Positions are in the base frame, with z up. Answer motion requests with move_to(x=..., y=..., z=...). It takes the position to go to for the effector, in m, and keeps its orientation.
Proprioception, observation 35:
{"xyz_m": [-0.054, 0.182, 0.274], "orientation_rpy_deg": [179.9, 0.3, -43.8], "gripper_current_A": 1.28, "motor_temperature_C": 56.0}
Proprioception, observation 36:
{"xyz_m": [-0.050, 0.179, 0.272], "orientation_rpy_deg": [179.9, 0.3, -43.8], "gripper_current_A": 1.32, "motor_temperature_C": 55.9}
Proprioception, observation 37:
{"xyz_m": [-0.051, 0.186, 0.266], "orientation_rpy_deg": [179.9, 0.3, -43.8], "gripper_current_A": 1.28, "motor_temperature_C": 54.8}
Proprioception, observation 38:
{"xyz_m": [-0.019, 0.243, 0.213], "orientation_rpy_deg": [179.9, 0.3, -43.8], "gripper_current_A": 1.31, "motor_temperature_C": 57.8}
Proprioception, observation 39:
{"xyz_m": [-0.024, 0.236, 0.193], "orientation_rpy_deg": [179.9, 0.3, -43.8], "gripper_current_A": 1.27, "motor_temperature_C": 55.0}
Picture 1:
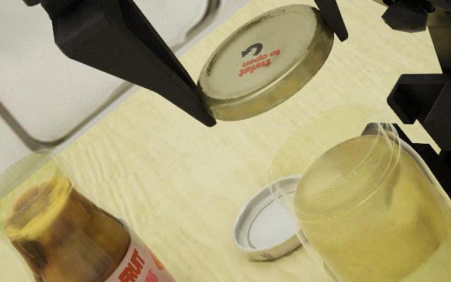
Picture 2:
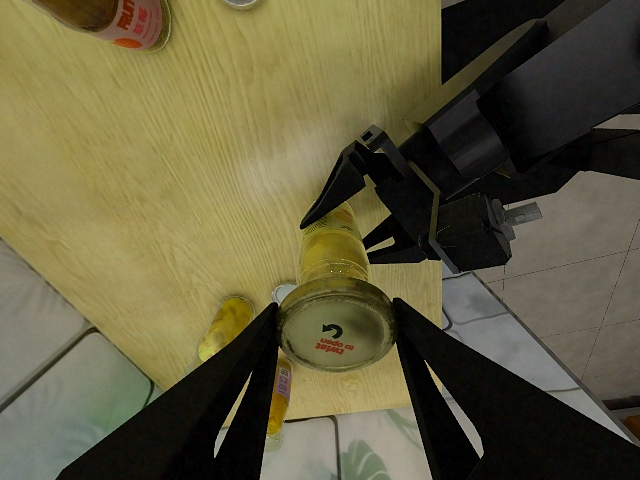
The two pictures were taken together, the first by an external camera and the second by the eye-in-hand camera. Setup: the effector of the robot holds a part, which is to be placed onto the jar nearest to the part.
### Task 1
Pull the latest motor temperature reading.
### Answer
55.0 C
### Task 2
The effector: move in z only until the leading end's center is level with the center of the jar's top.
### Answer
move_to(x=-0.024, y=0.236, z=0.161)
